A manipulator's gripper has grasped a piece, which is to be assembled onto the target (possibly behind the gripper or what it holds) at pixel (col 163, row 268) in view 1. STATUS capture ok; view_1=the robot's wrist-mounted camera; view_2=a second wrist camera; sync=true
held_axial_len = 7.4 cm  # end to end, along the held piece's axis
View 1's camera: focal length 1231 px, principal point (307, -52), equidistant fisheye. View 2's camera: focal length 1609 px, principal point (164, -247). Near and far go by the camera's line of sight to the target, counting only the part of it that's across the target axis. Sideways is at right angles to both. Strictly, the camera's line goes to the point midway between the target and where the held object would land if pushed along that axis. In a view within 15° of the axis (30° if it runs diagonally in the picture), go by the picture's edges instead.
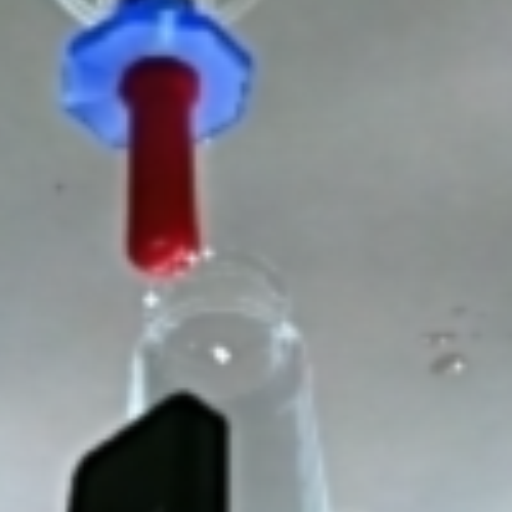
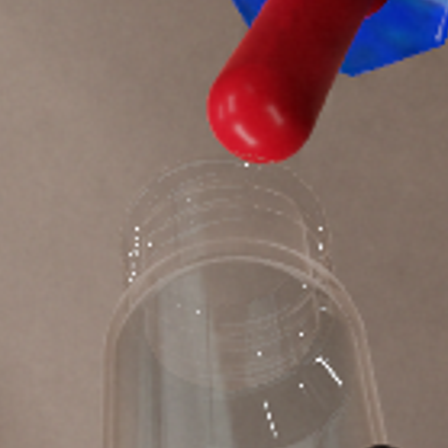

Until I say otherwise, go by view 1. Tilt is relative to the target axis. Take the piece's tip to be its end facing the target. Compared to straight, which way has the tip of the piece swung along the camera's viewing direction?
Away from the camera
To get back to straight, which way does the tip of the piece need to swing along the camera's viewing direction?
Toward the camera
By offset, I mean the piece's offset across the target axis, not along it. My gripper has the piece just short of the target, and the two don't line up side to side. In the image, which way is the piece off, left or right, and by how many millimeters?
Right, 8.8 mm
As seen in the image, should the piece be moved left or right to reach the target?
Left
